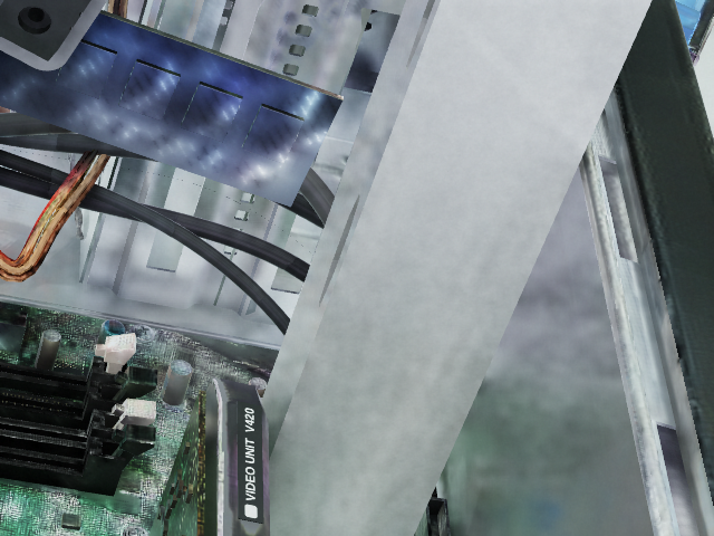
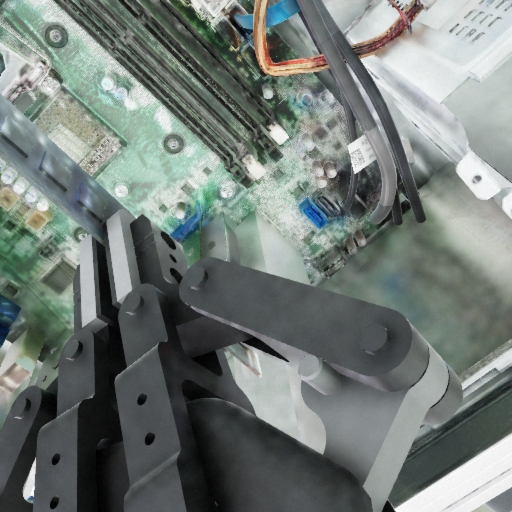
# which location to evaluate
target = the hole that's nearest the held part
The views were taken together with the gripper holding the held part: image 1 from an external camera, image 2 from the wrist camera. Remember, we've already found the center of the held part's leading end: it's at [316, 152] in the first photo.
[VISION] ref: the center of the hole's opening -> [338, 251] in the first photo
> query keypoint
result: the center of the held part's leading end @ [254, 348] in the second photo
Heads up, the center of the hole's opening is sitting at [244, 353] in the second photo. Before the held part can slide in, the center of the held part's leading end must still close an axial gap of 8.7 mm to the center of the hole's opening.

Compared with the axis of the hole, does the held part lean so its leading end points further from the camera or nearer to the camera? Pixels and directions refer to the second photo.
Further
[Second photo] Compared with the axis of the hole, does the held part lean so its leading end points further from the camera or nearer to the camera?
Further
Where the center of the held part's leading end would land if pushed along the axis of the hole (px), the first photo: [356, 160]
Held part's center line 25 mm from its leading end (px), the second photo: [211, 310]
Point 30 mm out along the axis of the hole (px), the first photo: [200, 224]
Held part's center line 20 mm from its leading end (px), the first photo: [227, 121]
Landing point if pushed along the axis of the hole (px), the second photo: [270, 360]
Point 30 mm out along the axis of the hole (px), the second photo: [190, 311]
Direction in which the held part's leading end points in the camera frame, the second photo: [0.60, 0.61, 0.51]
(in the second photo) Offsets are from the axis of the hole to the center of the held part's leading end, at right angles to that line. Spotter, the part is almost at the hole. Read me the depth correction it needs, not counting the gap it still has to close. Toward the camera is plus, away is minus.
-19 mm
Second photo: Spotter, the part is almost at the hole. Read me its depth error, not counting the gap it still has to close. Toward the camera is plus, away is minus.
+19 mm
